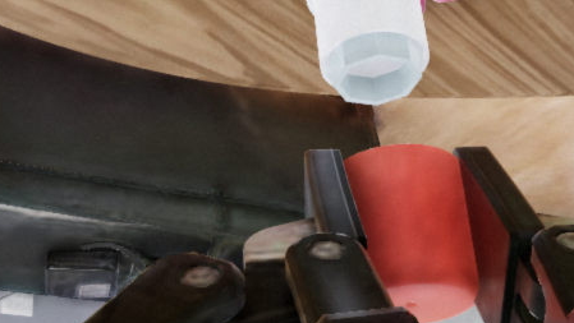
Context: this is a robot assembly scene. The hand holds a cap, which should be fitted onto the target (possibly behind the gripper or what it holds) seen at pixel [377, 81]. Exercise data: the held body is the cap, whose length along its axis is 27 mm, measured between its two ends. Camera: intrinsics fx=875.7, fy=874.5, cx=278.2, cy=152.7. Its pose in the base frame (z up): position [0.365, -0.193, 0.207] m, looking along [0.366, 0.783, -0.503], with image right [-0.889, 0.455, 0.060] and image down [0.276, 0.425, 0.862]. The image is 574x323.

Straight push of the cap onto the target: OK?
Yes. It's lined up and straight, so guide it straight on.

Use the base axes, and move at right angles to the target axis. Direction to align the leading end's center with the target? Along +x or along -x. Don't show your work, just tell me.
+x

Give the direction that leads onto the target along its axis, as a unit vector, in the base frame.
[0.00, 0.00, -1.00]

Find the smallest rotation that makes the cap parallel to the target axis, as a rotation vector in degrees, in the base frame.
[0, -1, 0]

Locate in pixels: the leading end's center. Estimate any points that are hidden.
(394, 177)

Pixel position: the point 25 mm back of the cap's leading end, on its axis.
(410, 297)

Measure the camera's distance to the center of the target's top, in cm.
18.7 cm

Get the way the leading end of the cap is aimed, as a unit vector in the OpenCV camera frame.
[-0.05, -0.87, 0.50]

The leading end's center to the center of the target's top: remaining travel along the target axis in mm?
24.4 mm

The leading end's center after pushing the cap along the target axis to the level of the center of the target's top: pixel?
(379, 75)

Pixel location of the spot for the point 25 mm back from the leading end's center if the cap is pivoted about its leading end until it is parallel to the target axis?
(411, 297)

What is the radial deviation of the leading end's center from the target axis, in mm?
2.1 mm
